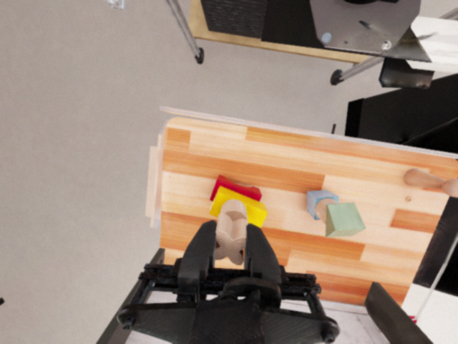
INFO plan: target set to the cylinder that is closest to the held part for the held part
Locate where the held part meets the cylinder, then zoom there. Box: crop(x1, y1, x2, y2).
crop(180, 180, 280, 280)
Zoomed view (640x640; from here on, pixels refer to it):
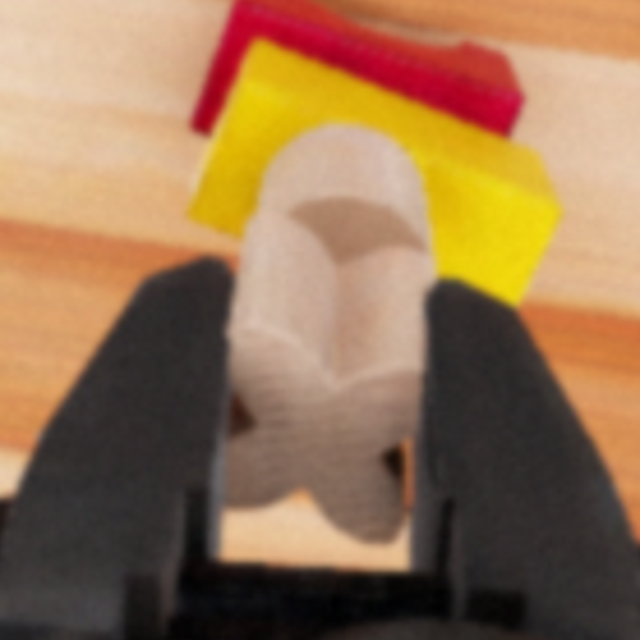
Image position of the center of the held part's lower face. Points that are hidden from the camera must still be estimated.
(323, 312)
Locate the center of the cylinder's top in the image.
(340, 282)
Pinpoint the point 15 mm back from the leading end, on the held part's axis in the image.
(319, 385)
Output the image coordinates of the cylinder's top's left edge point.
(244, 277)
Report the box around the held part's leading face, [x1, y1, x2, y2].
[209, 207, 441, 411]
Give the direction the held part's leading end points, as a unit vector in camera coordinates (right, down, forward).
[0.03, -0.29, 0.96]
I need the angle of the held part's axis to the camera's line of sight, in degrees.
34.1
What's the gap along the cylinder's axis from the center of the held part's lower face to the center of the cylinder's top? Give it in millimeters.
19.8 mm
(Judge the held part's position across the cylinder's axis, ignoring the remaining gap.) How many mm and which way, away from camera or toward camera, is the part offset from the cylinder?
6.0 mm toward the camera.
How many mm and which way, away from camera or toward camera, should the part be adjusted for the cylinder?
6.0 mm away from the camera.
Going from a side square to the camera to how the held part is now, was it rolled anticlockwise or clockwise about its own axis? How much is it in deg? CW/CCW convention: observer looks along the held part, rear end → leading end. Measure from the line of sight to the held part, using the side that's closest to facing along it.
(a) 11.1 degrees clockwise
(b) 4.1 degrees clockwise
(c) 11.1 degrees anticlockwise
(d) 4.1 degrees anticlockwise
a
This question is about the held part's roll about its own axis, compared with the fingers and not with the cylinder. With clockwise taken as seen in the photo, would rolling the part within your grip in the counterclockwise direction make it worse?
No
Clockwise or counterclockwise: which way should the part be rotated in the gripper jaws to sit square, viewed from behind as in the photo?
Counterclockwise
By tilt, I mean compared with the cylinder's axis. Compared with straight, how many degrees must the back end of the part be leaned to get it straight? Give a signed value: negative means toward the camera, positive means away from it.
-5.0°
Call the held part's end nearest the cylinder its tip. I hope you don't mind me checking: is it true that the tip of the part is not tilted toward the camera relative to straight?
No
